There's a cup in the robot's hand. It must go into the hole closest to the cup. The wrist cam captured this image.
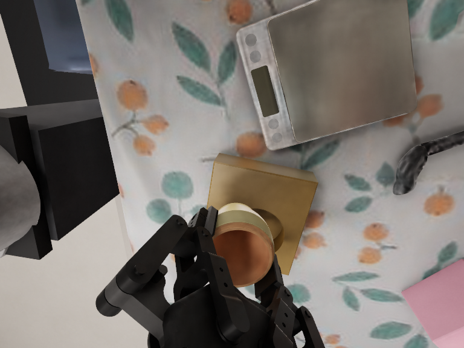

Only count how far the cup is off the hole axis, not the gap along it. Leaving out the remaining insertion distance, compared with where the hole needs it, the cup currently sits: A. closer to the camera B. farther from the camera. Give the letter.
A

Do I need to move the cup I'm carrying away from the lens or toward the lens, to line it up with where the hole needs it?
I need to move it away from the lens.
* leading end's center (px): (235, 222)
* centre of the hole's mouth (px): (255, 234)
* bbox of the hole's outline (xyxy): [226, 208, 284, 258]
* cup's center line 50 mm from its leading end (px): (237, 254)
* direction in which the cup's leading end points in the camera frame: [-0.01, -0.30, 0.95]
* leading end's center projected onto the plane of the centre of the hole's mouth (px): (236, 219)
